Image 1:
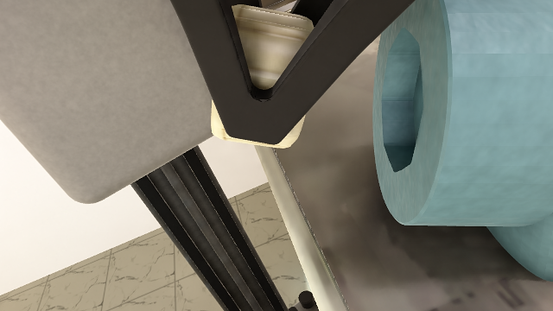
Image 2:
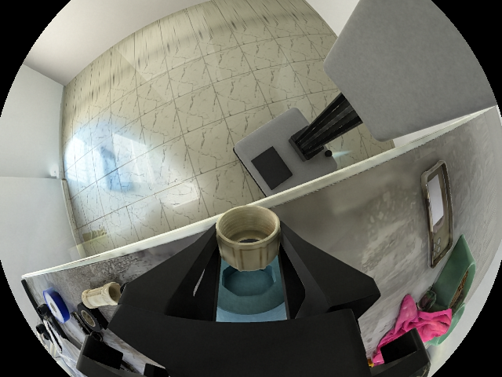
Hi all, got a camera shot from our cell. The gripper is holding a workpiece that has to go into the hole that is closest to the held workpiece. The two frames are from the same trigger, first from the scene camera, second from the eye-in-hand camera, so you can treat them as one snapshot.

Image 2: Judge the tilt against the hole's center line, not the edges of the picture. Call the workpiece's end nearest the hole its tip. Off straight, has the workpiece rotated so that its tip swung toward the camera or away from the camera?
Away from the camera
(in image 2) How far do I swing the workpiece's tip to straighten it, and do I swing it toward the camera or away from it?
11°, toward the camera
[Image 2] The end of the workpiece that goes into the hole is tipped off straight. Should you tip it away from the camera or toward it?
toward
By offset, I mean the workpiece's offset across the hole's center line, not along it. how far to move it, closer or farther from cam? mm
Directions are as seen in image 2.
farther, 4.2 mm
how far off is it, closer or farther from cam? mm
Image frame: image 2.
closer, 4.2 mm
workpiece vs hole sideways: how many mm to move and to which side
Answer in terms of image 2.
2.4 mm, left
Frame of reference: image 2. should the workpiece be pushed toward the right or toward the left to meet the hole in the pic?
toward the left
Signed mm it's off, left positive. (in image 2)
-2.4 mm
